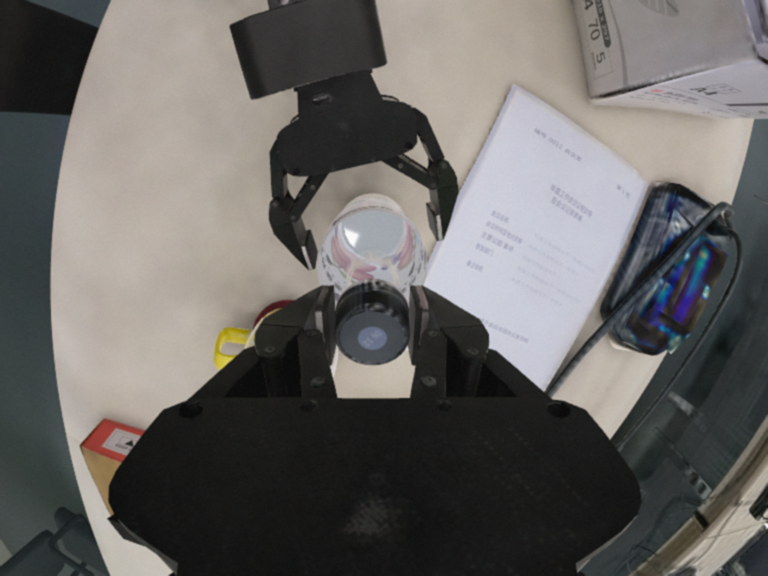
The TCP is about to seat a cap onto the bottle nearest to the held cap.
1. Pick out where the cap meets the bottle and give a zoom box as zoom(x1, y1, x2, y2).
zoom(300, 230, 450, 380)
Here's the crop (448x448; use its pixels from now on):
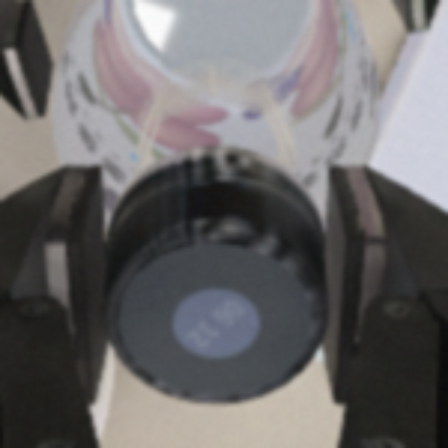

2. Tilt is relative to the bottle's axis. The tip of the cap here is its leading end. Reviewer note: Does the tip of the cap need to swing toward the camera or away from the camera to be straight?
The tip needs to swing 11° away from the camera.

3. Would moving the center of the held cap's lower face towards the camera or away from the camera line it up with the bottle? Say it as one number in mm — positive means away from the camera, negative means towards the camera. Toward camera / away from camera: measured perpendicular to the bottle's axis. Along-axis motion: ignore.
-5.1

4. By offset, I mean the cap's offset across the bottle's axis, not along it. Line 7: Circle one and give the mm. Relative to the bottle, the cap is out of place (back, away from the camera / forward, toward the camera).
Back, away from the camera, 5.1 mm
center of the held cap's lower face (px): (215, 239)
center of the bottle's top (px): (215, 169)
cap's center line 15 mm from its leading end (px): (215, 300)
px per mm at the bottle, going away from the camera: 5.9
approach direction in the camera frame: [-0.03, -0.32, 0.95]
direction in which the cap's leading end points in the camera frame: [-0.03, -0.49, 0.87]
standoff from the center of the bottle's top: 17.5 mm
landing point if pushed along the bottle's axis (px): (214, 199)
